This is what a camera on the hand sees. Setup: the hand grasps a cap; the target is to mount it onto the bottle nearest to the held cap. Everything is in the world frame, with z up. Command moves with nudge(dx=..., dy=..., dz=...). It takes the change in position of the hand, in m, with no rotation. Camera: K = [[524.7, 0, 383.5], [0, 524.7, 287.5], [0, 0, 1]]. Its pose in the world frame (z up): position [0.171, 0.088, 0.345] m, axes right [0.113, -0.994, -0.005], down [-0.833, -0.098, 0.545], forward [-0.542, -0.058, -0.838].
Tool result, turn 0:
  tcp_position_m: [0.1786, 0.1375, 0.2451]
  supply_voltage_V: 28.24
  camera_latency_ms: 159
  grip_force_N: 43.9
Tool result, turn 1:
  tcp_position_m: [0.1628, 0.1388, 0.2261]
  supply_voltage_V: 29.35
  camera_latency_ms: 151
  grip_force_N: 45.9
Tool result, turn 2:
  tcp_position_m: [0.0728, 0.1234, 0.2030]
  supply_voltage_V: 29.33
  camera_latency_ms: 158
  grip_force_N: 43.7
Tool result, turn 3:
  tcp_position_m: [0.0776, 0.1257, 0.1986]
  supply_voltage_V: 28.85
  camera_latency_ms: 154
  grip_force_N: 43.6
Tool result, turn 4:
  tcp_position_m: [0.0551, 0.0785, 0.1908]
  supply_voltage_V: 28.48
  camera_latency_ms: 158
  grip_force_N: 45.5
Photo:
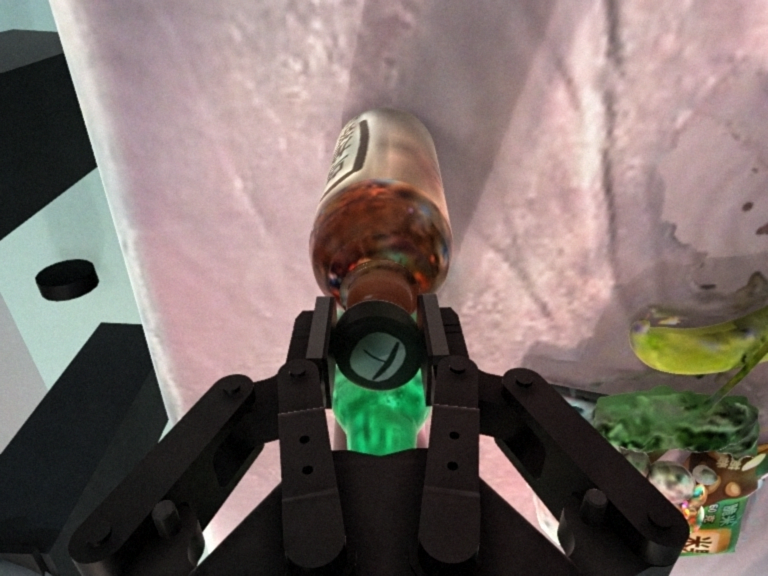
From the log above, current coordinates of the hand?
[0.0551, 0.0785, 0.1908]
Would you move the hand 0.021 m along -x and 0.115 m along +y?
nudge(dx=-0.0210, dy=0.1150, dz=0.0000)
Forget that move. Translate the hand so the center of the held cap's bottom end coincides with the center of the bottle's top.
nudge(dx=0.0000, dy=-0.0005, dz=-0.0114)
